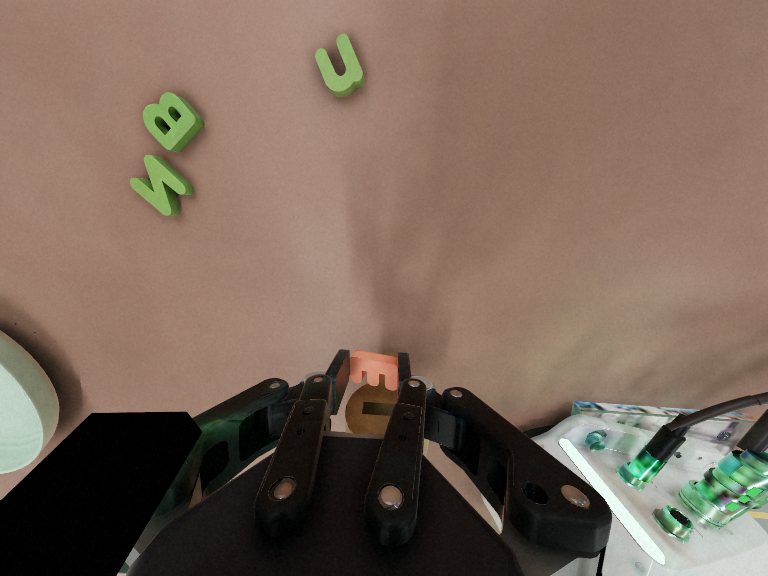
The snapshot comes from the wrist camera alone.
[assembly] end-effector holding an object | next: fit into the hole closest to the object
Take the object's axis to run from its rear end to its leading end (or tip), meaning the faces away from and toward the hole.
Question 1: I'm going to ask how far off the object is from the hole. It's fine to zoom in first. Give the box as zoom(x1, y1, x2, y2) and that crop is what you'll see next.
zoom(290, 320, 440, 470)
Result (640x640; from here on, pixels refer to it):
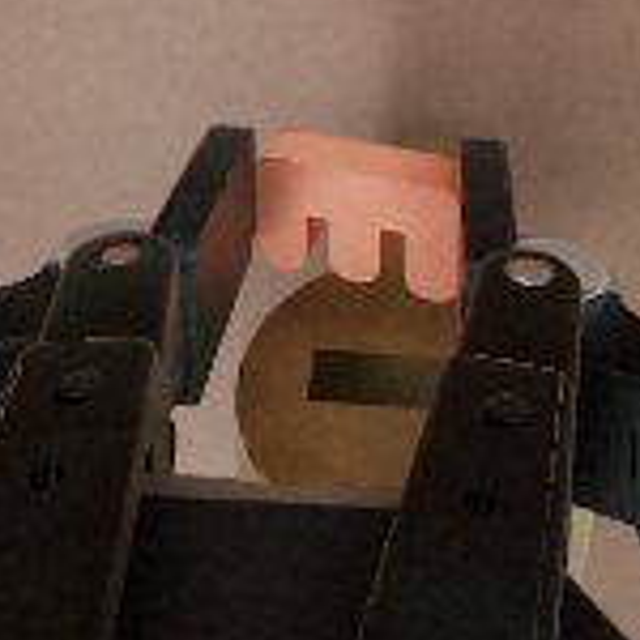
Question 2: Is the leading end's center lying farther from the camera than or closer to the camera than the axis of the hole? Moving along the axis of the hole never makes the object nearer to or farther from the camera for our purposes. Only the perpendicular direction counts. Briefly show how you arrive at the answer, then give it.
Leading end at (361, 268), hole at (421, 381)
Gap along the axis ≈ 12.6 mm
Pushed straight in, it lands at (357, 332)
Its miss has a component of 44.5 px farther from the camera
Scale that way ≈ 5.08 px/mm
Offset = 44.5 / 5.08 = 8.8 mm
So: farther
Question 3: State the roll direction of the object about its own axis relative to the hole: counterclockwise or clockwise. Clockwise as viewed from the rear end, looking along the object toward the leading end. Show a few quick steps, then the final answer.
Across its leading end, its midline runs from (270, 248) to (455, 288)
Matched to the hole, that would run from (265, 262) to (456, 274)
So it's rolled about 12° clockwise
So: clockwise
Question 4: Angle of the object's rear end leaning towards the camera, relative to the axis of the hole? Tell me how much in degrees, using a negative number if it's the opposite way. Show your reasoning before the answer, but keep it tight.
If it were straight, the object would be seen about 49° from end-on
It's seen about 48° from end-on
Its rear end leans 49 - 48 = 1° closer to the camera, so its leading end points farther from the camera
So: 1
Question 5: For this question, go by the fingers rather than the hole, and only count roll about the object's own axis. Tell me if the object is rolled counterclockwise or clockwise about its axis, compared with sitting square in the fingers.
clockwise
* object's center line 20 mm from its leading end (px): (365, 160)
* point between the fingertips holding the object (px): (363, 198)
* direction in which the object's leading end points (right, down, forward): [-0.05, 0.94, 0.34]
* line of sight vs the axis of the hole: 44 degrees
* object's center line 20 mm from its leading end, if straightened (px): (367, 159)
